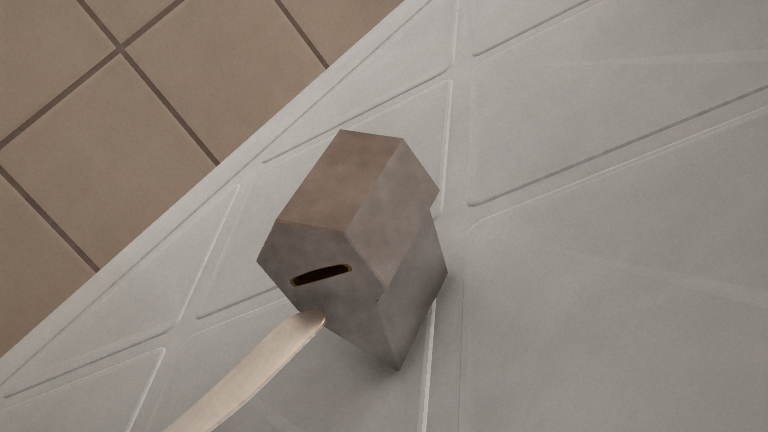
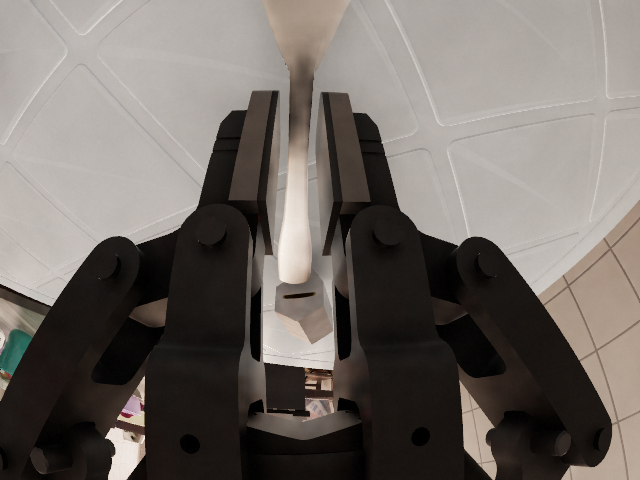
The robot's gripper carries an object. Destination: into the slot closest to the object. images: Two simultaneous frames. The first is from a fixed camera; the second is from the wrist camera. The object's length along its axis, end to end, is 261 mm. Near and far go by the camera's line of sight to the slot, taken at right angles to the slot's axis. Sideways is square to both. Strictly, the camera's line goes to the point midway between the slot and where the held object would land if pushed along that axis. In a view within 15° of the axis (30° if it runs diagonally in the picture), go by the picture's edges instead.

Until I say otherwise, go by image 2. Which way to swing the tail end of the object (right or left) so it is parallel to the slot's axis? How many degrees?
left, 9°
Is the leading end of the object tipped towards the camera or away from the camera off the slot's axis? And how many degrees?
away, 14°
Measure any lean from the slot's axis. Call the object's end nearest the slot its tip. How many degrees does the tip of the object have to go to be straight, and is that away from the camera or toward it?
14°, toward the camera
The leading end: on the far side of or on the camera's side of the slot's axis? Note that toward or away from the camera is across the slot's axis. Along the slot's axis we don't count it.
far side
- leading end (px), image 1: (317, 310)
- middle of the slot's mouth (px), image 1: (319, 274)
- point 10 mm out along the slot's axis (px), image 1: (299, 305)
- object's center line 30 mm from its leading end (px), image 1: (220, 399)
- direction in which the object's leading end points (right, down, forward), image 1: [0.62, -0.55, 0.56]
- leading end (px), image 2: (294, 282)
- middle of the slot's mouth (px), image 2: (298, 295)
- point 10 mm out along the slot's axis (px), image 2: (294, 286)
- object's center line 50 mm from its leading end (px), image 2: (293, 232)
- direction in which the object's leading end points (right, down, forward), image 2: [-0.07, 0.55, 0.84]
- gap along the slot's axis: 8 mm
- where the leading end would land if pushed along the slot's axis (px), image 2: (297, 290)
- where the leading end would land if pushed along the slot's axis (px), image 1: (331, 286)
